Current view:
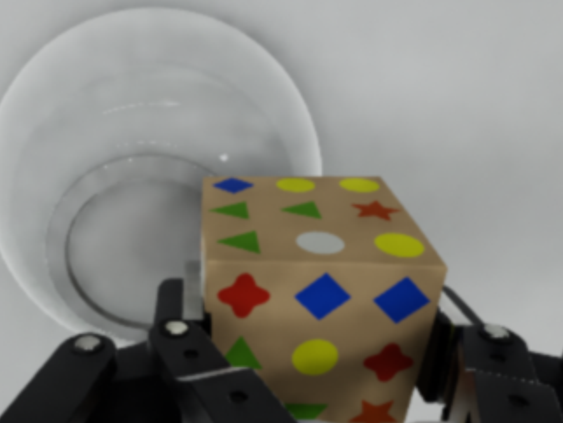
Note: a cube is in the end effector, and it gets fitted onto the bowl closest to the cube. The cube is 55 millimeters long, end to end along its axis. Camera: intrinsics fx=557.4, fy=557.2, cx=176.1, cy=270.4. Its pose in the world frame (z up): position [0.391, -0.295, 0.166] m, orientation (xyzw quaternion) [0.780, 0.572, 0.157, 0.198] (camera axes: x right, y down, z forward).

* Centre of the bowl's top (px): (151, 259)
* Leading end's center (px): (283, 252)
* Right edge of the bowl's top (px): (256, 241)
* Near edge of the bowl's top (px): (127, 158)
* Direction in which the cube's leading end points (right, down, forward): [0.03, -0.50, 0.87]
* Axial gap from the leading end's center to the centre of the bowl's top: 9.6 mm
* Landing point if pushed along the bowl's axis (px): (277, 239)
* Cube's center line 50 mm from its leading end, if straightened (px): (320, 344)
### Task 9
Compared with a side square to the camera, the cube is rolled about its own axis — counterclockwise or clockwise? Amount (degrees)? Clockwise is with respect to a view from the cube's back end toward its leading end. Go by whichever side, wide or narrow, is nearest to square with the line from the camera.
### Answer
Clockwise, 19°
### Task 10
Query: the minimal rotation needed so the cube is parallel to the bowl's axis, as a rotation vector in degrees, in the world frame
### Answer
[-3, 0, 0]
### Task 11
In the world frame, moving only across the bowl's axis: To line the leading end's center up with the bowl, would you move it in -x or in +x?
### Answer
-x
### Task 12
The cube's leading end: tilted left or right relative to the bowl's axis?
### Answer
Right
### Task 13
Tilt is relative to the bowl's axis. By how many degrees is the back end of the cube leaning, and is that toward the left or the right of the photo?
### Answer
3°, toward the left.
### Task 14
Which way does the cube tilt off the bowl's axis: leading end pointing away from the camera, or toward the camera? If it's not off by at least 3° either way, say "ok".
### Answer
ok
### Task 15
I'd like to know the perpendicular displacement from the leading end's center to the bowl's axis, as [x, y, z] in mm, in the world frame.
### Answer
[-6.0, -43.7, 0.0]
